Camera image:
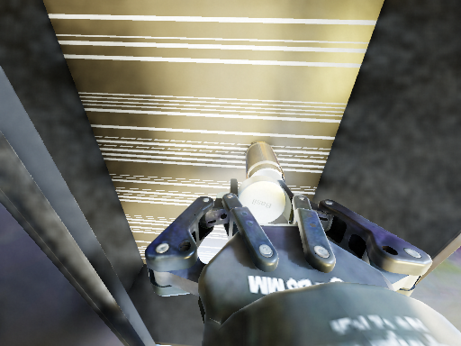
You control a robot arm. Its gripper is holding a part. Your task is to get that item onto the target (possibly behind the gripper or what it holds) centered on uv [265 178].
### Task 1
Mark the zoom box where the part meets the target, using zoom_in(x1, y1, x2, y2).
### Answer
zoom_in(200, 140, 300, 240)
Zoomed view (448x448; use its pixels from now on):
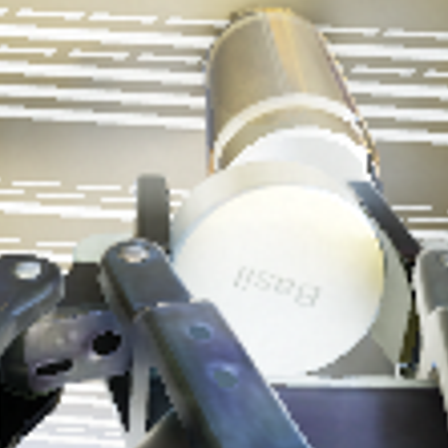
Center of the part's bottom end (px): (264, 254)
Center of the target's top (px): (292, 175)
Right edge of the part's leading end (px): (366, 231)
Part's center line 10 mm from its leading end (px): (273, 277)
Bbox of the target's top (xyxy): [210, 100, 377, 242]
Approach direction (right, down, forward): [0.07, -0.48, 0.88]
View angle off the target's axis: 31.5°
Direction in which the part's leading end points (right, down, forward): [0.00, -0.33, 0.95]
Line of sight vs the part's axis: 29.3°
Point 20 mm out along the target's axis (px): (303, 218)
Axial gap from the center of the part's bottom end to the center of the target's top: 34.8 mm
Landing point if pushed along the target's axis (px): (252, 173)
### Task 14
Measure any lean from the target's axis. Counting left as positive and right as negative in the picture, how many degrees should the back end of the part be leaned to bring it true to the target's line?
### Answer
6.2°
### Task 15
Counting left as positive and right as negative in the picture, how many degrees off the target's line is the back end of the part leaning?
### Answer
-6.2°
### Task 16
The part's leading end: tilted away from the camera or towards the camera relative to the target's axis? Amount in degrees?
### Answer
8.1° away
